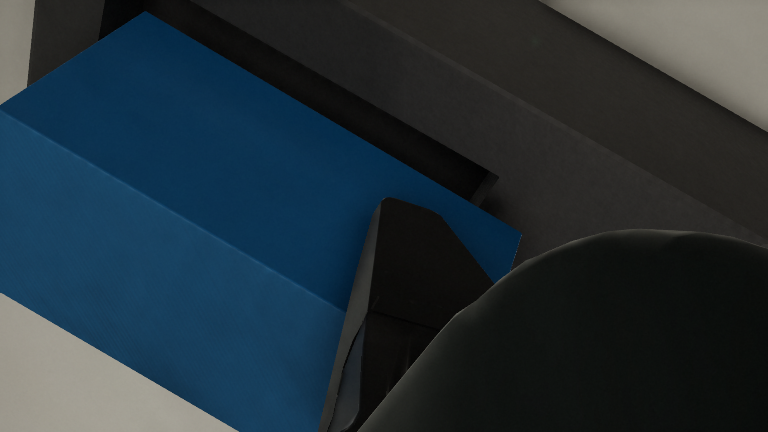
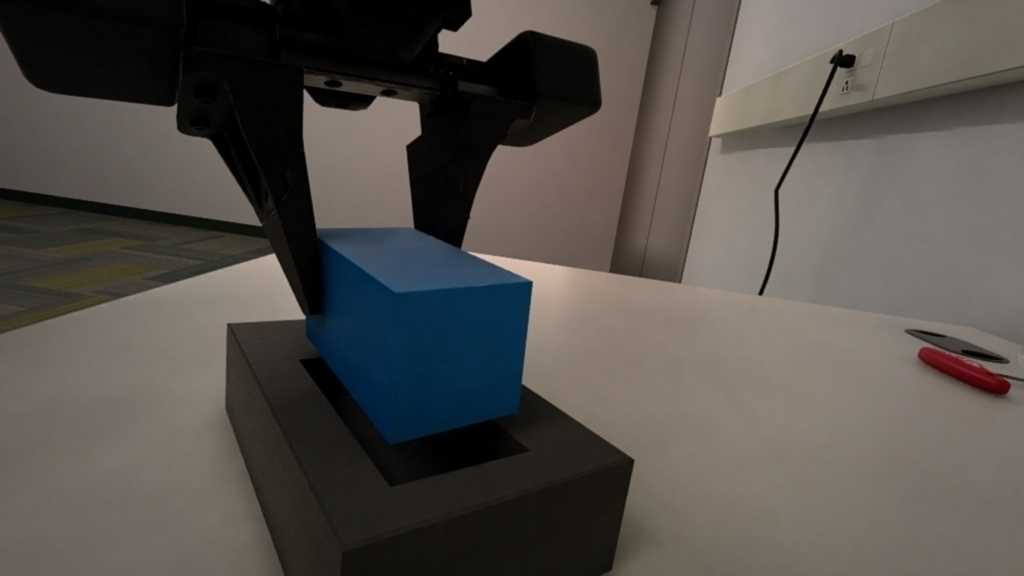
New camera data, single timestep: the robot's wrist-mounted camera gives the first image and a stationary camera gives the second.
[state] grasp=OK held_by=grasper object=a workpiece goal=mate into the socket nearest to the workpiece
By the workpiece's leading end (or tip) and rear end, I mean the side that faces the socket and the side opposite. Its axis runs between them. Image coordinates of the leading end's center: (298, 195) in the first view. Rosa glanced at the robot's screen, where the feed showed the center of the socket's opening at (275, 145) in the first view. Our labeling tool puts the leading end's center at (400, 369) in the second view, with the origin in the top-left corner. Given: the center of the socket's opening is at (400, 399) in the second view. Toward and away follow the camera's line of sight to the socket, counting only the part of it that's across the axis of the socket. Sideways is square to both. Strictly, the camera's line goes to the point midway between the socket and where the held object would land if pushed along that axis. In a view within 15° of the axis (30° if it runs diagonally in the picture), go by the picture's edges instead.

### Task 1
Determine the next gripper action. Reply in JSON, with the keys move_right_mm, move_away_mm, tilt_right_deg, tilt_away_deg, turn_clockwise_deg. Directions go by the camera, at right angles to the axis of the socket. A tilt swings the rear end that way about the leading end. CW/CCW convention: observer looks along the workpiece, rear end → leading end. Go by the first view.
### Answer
{"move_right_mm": -9.7, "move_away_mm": -1.6, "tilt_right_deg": 1, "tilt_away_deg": 3, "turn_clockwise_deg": -1}
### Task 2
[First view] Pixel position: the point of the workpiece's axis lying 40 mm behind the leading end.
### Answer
(199, 328)
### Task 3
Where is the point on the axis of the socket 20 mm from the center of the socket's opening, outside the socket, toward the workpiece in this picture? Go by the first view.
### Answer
(229, 203)
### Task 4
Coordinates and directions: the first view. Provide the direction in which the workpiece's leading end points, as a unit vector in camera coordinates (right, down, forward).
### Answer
[0.31, -0.55, 0.77]
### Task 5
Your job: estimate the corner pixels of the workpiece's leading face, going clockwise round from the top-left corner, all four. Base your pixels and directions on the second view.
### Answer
(305, 335), (406, 323), (519, 412), (389, 446)
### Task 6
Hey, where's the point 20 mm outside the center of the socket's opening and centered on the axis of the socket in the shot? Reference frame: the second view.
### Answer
(406, 340)
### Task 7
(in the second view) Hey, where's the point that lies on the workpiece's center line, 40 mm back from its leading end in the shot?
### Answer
(405, 251)
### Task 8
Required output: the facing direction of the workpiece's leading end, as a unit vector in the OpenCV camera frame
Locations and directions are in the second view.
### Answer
[-0.10, 0.96, 0.27]
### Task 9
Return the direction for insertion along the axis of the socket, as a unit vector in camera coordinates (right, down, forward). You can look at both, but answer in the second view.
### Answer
[-0.14, 0.97, 0.22]
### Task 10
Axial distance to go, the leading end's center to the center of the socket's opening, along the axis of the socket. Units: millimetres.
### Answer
6.0 mm
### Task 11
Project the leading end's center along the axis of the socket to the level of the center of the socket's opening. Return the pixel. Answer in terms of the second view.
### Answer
(398, 386)
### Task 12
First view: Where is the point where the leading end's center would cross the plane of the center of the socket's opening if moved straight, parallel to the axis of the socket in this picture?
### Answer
(310, 178)
